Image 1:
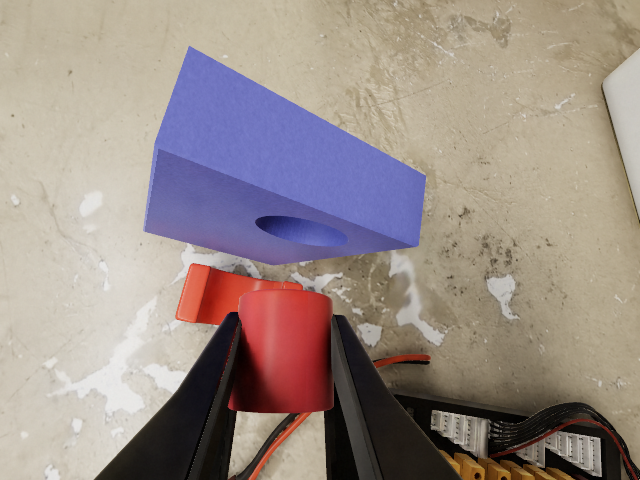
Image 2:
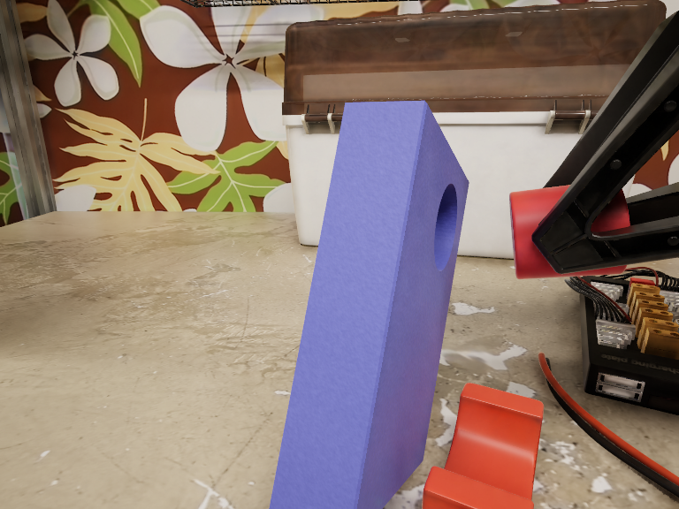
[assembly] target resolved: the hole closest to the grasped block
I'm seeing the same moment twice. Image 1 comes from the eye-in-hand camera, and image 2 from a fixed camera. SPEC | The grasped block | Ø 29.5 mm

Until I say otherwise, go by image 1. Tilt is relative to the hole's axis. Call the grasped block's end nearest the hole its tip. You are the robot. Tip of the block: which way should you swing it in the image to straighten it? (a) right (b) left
a
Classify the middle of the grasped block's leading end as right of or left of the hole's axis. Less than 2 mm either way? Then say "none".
none
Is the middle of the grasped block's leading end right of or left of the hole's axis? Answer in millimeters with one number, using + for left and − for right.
0
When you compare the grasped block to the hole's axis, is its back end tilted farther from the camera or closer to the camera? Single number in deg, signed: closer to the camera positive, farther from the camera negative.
10
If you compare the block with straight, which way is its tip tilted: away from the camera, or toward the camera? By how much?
Away from the camera, 10 degrees
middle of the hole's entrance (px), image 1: [302, 232]
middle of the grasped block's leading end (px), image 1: [286, 299]
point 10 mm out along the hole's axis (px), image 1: [296, 261]
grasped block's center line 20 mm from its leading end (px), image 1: [283, 367]
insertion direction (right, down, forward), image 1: [0.18, -0.95, 0.24]
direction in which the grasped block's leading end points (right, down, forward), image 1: [0.01, -0.92, 0.39]
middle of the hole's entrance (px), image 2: [446, 227]
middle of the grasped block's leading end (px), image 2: [512, 235]
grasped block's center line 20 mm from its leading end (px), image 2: [579, 230]
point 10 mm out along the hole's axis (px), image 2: [475, 230]
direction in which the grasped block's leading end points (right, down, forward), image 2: [-0.93, 0.08, 0.36]
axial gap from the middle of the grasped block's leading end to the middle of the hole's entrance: 22 mm
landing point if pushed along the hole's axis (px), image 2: [446, 228]
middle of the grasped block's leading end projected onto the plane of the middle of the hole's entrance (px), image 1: [300, 232]
